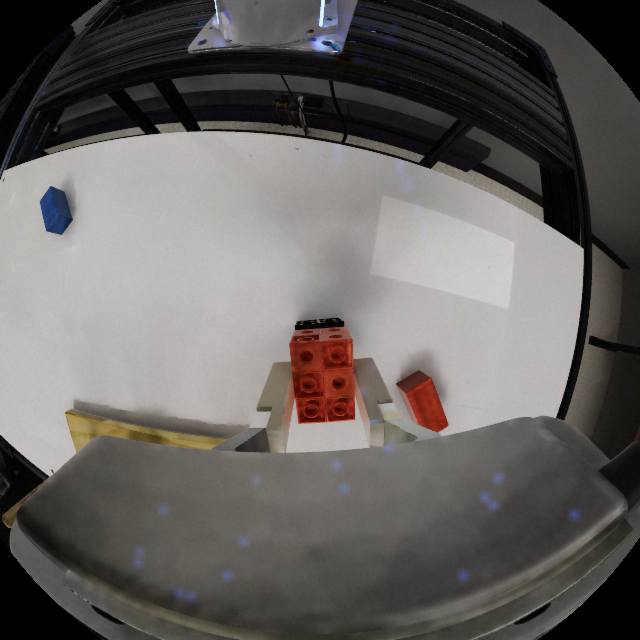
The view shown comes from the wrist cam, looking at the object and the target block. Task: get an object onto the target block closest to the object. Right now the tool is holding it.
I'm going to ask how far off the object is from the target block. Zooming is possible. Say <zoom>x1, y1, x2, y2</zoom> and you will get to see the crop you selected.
<zoom>240, 300, 380, 440</zoom>
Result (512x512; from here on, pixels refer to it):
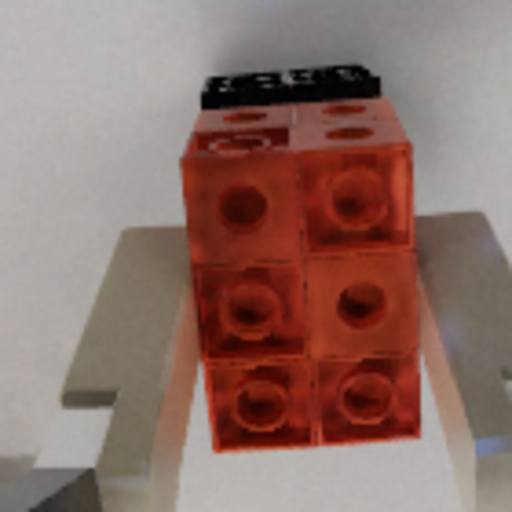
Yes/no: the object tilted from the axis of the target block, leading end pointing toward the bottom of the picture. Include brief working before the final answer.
Leading end at [303, 236]
30 mm back along its center line: [306, 291]
If it were straight, that would be at [314, 275]
The difference has a component of 15.7 px toward the bottom of the picture
At about 5.28 px/mm, that's 15.7 / 5.28 = 3.0 mm
Its rear end leans asin(3.0 / 30) = 6° that way, so its leading end points toward the top of the picture
So: no
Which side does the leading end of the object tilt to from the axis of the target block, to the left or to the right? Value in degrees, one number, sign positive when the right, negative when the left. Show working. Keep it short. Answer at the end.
Leading end at [303, 236]
30 mm back along its center line: [306, 291]
If it were straight, that would be at [314, 275]
The difference has a component of 8.2 px to the left
At about 5.54 px/mm, that's 8.2 / 5.54 = 1.5 mm
Its rear end leans asin(1.5 / 30) = 3° that way, so its leading end points to the right
So: 3
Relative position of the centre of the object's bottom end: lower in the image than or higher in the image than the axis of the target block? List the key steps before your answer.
Leading end at [303, 236], target block at [302, 215]
Gap along the axis ≈ 5.1 mm
Pushed straight on, it lands at [302, 230]
Its miss has a component of 14.7 px toward the bottom of the picture
Scale that way ≈ 4.52 px/mm
Offset = 14.7 / 4.52 = 3.3 mm
So: lower
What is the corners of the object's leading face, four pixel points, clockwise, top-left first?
[199, 110], [388, 96], [400, 350], [224, 362]
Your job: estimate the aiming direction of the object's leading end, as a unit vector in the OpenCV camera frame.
[-0.01, -0.17, 0.98]
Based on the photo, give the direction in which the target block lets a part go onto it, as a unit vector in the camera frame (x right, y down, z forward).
[-0.06, -0.08, 1.00]
